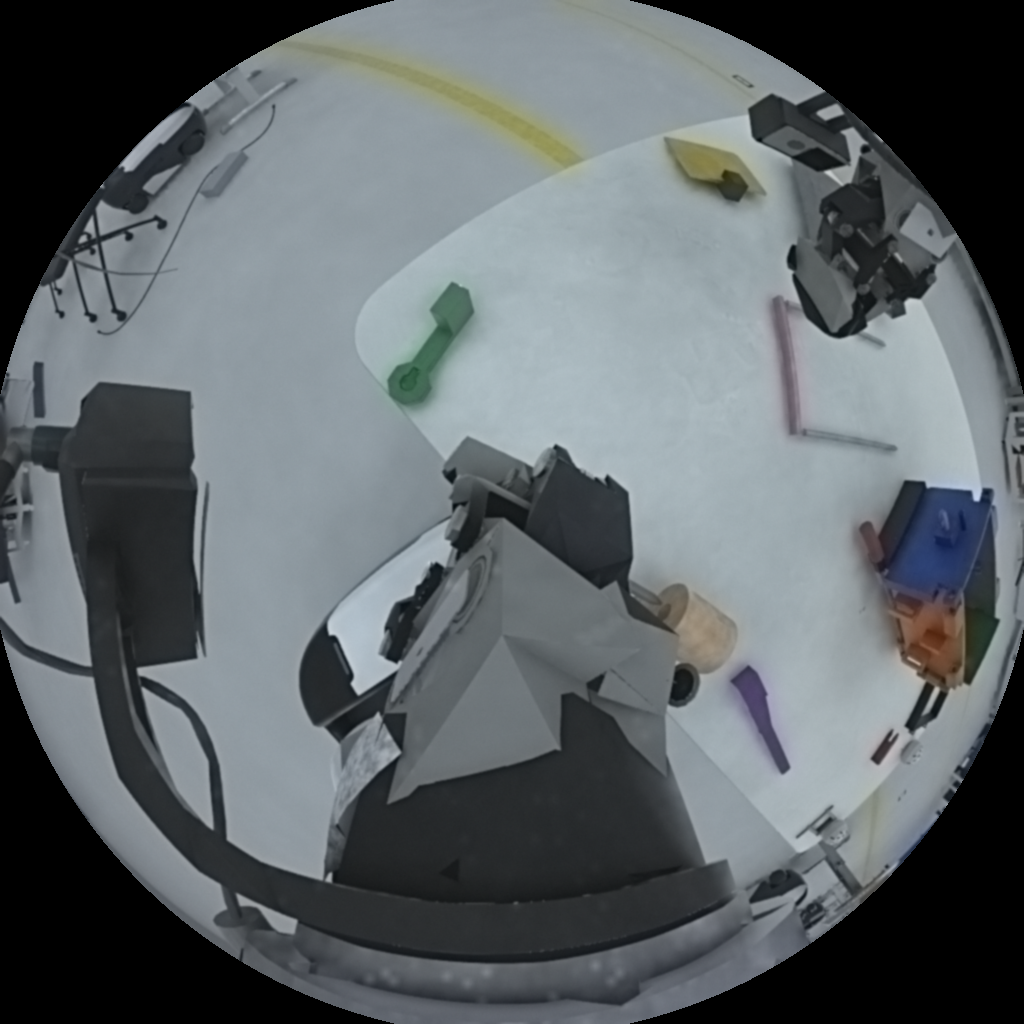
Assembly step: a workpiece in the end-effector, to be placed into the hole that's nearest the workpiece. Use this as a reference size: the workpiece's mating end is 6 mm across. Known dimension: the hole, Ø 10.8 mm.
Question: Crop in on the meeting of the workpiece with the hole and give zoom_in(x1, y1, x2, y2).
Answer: zoom_in(590, 550, 690, 650)
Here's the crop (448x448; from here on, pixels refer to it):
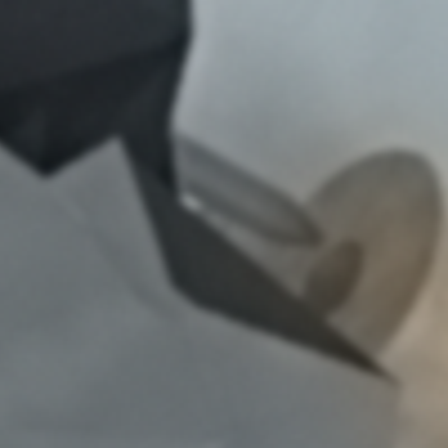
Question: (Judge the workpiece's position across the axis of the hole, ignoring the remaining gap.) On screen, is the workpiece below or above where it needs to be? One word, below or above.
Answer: above
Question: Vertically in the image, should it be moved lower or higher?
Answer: Lower
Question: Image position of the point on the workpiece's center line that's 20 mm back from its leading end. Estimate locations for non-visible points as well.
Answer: (197, 171)
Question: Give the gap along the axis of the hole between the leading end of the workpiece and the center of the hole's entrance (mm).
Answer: 3 mm
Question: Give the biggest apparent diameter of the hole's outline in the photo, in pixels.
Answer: 93 px
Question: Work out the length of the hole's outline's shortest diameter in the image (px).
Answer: 47 px
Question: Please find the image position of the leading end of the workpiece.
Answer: (319, 242)
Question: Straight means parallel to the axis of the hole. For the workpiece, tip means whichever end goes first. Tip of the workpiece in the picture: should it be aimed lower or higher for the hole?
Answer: lower
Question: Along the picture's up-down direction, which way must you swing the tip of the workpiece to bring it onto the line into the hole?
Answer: Downward
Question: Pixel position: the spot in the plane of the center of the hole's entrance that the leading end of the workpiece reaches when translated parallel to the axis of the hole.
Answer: (338, 255)
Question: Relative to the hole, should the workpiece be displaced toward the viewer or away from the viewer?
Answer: Toward the viewer
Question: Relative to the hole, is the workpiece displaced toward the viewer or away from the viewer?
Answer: Away from the viewer
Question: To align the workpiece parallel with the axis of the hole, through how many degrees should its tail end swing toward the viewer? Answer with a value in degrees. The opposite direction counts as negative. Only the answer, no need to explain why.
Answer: -7
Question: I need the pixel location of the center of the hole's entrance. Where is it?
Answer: (332, 280)
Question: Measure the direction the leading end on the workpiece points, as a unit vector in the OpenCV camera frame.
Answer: [0.85, 0.50, 0.16]
